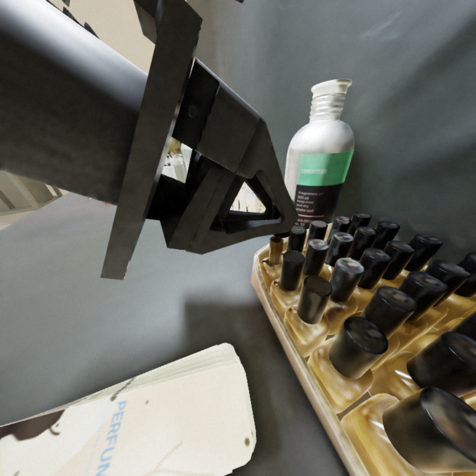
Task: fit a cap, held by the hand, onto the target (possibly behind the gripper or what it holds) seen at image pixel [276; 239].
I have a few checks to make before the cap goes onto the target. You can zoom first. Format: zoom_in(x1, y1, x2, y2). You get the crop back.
zoom_in(220, 170, 320, 270)
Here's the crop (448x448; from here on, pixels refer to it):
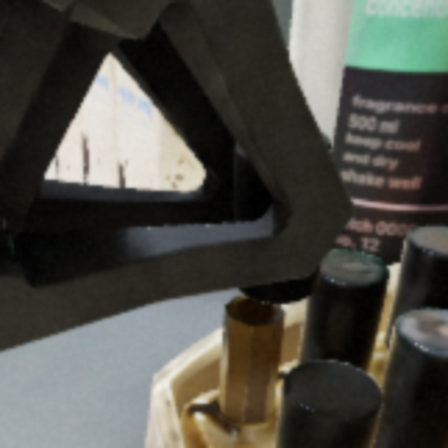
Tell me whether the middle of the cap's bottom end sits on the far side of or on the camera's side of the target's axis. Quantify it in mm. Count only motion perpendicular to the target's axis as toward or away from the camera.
0 mm
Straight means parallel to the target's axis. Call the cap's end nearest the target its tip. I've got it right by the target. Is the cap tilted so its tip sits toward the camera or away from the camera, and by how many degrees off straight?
Tip away from the camera, 4°
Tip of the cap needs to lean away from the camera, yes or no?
No
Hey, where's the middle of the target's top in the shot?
(254, 309)
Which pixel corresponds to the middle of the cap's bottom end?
(276, 283)
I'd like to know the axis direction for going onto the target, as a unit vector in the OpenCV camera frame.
[0.06, 0.84, 0.53]
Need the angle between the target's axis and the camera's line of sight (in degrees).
57 degrees
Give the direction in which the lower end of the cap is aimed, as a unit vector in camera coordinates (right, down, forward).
[0.13, 0.81, 0.57]
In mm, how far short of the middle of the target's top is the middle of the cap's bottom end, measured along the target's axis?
7 mm
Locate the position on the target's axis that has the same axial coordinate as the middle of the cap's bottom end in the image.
(257, 281)
